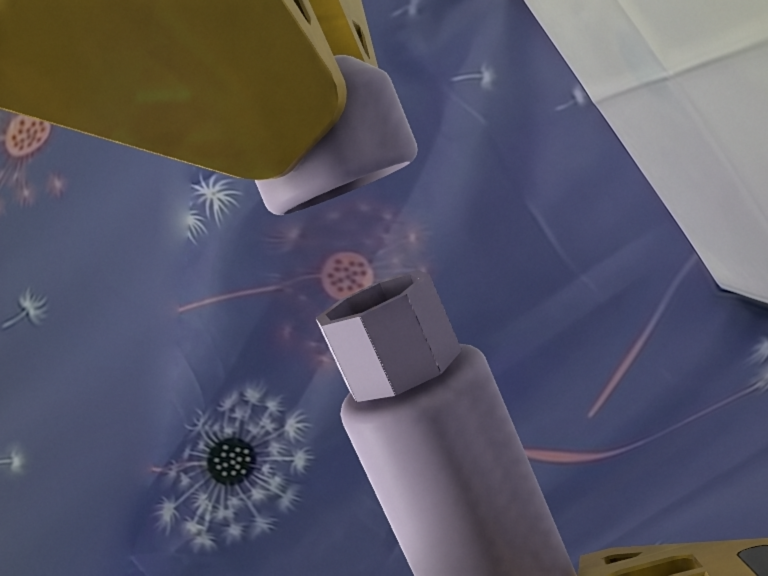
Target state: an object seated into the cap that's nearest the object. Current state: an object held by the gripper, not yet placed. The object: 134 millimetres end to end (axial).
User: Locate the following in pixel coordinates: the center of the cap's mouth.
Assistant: (346, 187)
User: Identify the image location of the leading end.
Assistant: (371, 296)
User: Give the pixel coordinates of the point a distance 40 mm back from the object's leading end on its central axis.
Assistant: (481, 544)
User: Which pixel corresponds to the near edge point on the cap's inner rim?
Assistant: (345, 183)
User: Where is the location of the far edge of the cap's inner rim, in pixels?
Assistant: (347, 191)
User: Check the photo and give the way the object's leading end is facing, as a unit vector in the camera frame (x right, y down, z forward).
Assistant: [-0.40, -0.90, -0.20]
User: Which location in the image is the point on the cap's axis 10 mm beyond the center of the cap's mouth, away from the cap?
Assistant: (375, 257)
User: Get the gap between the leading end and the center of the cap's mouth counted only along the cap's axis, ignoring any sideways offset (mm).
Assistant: 14.7 mm
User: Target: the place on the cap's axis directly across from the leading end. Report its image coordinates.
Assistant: (388, 289)
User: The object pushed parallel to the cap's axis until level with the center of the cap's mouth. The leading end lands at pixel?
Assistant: (329, 194)
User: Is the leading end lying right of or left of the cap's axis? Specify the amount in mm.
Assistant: Left, 2.5 mm
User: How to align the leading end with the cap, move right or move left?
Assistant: Right
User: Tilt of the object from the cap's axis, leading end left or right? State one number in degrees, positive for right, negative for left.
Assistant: -1
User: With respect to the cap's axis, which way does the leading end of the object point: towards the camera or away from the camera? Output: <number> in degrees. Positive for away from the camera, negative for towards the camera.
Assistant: -7
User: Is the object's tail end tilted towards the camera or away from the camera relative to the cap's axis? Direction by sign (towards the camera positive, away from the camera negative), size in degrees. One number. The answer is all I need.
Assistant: -7
